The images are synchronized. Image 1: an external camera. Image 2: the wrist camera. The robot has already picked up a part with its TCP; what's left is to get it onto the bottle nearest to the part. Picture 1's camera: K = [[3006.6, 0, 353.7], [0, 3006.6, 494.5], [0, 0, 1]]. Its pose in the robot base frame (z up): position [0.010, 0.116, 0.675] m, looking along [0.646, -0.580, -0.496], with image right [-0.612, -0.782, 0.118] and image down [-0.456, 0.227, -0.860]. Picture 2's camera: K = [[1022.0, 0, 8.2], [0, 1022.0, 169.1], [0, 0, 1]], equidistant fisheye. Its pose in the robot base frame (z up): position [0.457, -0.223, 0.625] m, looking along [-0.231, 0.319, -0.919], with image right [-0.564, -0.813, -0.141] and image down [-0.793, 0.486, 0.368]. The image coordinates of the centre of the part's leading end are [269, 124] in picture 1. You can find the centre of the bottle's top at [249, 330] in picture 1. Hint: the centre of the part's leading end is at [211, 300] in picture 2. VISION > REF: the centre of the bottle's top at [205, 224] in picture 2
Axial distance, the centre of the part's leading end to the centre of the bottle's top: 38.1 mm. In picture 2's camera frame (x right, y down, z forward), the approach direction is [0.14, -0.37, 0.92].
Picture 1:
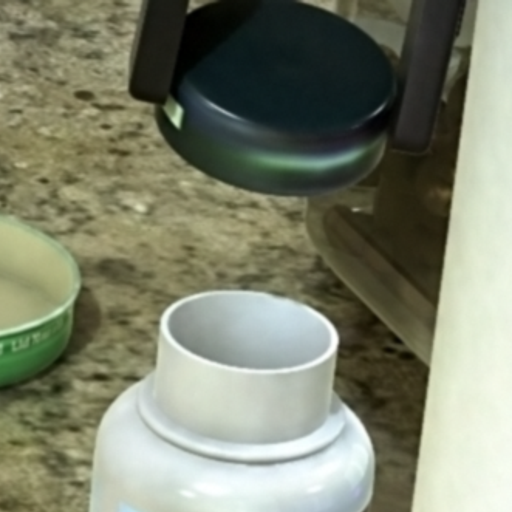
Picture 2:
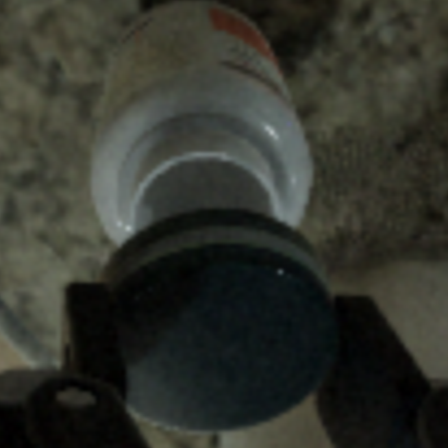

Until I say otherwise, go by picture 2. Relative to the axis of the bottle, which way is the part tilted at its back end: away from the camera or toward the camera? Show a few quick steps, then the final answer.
Leading end at [211, 300]
10 mm back along its center line: [216, 341]
If it were straight, that would be at [214, 330]
The difference has a component of 12.4 px away from the camera
At about 5.29 px/mm, that's 12.4 / 5.29 = 2.3 mm
Its back end leans asin(2.3 / 10) = 13° that way, so its leading end points toward the camera
Answer: away

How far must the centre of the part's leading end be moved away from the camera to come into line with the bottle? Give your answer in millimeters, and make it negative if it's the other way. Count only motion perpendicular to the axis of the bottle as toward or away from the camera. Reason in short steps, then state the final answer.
Picture 2: leading end at [211, 300], bottle at [205, 224]
Picture 1: leading end at [269, 124], bottle at [249, 330]
Let g be the gap along the axis, d the offset away from picture 2's camera, and s the offset to the right in picture 2
s ≈ 0.1 mm
In picture 2 it looks 13.0 mm out along the axis: 0.42 g + 0.91 d = 13.0
In picture 1 it looks 35.4 mm out along the axis: 0.89 g - 0.44 d + 0.1 s = 35.4
Solving: g = 38.1 mm, d = -3.3 mm
Answer: 3.3

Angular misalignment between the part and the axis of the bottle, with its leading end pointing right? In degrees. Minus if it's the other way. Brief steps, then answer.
Leading end at [211, 300]
10 mm back along its center line: [216, 341]
If it were straight, that would be at [214, 330]
The difference has a component of 1.5 px right
At about 6.17 px/mm, that's 1.5 / 6.17 = 0.2 mm
Its back end leans asin(0.2 / 10) = 1° that way, so its leading end points left
Answer: -1
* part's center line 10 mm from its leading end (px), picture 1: [279, 77]
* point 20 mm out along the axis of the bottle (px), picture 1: [261, 228]
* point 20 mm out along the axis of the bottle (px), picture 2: [208, 268]
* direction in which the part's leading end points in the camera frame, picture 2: [0.08, -0.57, 0.82]
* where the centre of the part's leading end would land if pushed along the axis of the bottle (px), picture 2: [204, 209]
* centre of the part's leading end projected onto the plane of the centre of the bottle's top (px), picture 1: [247, 322]
